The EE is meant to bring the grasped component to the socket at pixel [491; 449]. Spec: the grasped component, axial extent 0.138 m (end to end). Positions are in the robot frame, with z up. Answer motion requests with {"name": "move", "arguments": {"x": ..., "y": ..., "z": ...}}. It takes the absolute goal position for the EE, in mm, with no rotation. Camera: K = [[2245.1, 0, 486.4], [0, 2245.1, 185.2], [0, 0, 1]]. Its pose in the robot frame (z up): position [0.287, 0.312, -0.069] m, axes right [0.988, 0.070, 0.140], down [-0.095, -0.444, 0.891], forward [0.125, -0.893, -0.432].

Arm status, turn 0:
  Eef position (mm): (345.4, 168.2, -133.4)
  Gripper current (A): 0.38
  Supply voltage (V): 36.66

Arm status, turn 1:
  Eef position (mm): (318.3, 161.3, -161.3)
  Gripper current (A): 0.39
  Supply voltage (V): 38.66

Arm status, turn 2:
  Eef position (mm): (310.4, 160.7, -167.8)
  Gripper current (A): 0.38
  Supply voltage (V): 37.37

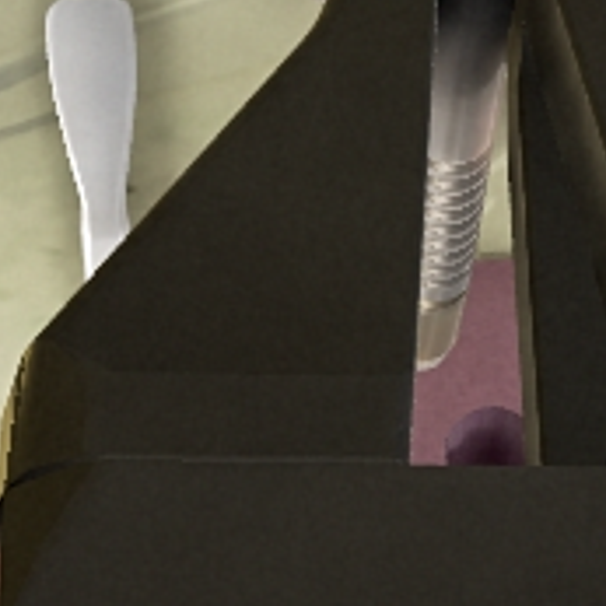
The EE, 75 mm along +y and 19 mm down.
{"name": "move", "arguments": {"x": 310.4, "y": 235.7, "z": -186.8}}
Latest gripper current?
0.38 A
